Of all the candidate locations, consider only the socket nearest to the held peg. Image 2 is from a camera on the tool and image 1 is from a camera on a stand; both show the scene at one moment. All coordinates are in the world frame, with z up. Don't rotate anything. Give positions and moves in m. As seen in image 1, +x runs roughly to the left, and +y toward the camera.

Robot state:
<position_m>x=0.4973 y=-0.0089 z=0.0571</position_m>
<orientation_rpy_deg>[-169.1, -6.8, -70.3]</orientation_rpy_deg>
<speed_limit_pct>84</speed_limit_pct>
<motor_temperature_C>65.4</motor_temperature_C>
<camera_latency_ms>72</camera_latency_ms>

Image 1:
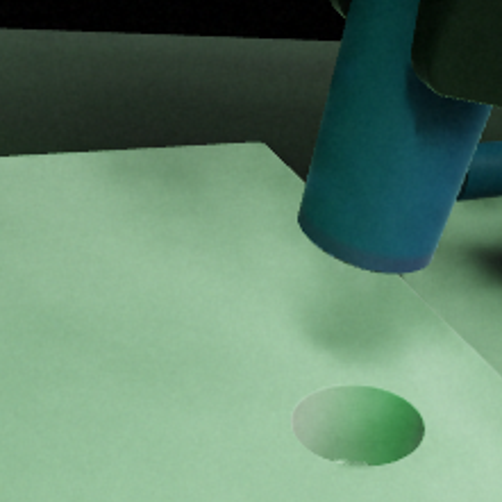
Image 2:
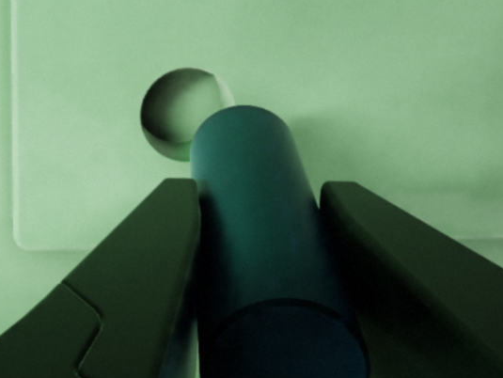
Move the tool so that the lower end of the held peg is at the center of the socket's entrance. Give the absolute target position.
x=0.4966 y=-0.0037 z=0.0347
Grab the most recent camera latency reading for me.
72 ms
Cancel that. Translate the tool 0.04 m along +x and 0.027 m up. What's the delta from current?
x=0.0400 y=0.0000 z=0.0270
